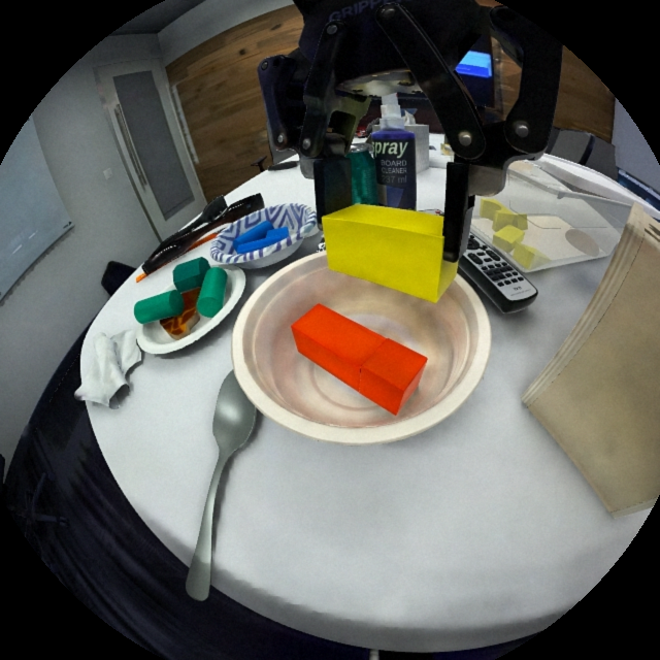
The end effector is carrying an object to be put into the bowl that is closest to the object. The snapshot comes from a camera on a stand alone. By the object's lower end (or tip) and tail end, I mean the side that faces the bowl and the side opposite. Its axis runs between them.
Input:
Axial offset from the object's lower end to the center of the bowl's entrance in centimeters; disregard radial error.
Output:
2.69 cm

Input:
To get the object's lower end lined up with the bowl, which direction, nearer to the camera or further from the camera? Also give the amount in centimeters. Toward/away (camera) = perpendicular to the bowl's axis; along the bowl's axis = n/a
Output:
0.08 cm further

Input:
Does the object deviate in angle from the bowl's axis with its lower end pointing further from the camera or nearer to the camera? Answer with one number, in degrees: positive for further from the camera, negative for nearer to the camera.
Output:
-7

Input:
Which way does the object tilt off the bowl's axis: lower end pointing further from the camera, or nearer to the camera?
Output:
nearer

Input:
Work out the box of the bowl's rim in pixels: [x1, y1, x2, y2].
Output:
[243, 249, 477, 427]

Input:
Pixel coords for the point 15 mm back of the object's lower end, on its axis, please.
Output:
(391, 244)

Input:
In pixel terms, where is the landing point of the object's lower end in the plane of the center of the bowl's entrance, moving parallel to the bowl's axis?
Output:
(390, 310)

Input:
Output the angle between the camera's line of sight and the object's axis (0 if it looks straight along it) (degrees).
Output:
62

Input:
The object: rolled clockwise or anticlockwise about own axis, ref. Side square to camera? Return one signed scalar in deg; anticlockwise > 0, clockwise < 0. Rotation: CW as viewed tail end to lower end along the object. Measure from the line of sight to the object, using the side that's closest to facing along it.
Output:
-29

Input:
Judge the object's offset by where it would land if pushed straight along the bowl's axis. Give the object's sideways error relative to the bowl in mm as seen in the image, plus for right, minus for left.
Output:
+18.9 mm

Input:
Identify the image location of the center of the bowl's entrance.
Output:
(358, 310)

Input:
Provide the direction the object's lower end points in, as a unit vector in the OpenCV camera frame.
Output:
[0.12, 0.76, 0.64]

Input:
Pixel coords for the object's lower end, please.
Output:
(391, 271)
